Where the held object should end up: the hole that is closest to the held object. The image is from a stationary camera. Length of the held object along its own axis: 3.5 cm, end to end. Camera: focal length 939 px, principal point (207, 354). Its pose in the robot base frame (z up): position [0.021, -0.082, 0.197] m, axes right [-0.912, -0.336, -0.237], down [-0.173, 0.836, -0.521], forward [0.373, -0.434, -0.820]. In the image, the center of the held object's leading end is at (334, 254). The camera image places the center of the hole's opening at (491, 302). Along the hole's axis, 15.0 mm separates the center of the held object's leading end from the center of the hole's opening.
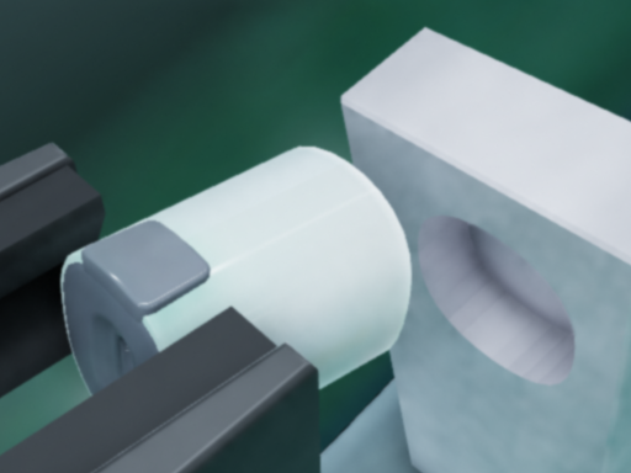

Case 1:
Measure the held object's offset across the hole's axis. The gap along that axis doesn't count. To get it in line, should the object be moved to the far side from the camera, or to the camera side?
To the far side from the camera, 6.6 mm.

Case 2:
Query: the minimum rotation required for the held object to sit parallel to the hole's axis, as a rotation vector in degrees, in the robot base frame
[-16, 9, 1]

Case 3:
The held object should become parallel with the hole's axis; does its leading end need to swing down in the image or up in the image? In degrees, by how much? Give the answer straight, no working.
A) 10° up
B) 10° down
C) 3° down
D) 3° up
A

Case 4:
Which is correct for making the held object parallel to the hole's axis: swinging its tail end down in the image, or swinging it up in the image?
down

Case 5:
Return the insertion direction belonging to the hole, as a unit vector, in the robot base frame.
[-0.50, -0.87, 0.00]

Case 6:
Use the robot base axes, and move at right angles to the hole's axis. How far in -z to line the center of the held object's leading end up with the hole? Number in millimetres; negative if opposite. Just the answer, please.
15.0

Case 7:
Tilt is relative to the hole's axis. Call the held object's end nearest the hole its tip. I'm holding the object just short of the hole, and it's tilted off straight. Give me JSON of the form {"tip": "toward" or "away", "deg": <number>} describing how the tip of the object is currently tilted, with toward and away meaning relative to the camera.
{"tip": "away", "deg": 16}

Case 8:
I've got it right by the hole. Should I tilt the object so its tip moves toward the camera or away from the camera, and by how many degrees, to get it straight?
Tip toward the camera, 16°

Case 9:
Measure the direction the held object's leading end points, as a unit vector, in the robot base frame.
[-0.49, -0.81, -0.31]
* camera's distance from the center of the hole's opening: 14.0 cm
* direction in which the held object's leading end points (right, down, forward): [0.79, -0.43, 0.43]
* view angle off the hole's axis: 64°
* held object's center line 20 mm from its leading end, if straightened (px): (224, 349)
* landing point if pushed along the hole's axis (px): (413, 186)
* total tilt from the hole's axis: 18°
